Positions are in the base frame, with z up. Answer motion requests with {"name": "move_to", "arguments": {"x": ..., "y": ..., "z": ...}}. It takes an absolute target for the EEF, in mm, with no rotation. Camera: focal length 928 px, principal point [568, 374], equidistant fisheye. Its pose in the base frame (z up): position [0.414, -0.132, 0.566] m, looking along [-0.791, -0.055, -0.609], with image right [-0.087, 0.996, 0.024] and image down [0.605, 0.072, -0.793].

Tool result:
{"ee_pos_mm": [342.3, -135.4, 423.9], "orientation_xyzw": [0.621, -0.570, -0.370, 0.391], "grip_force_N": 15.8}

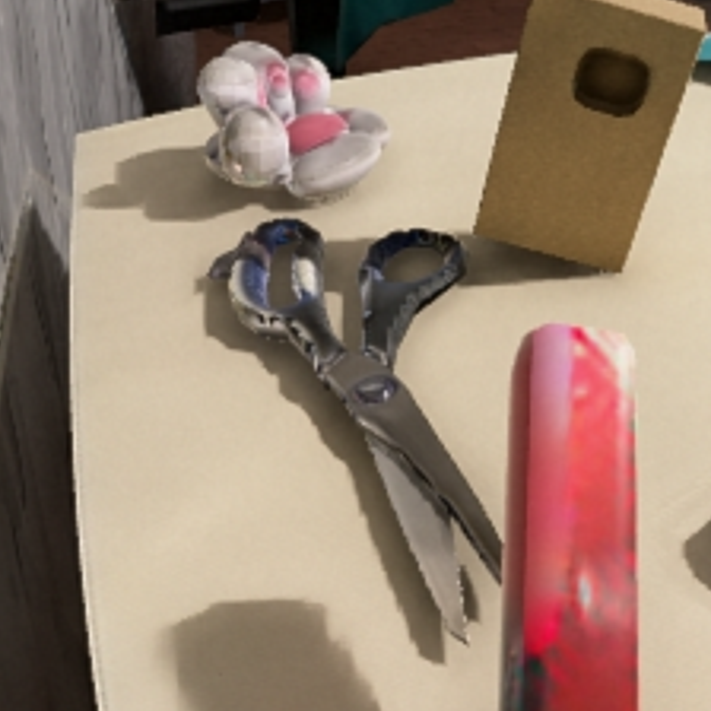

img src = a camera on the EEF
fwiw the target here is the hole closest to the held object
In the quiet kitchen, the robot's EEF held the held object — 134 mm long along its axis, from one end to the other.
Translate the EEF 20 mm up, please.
{"name": "move_to", "arguments": {"x": 342.3, "y": -135.4, "z": 443.9}}

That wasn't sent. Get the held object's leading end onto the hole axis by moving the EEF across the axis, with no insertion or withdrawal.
{"name": "move_to", "arguments": {"x": 342.3, "y": -135.0, "z": 427.1}}
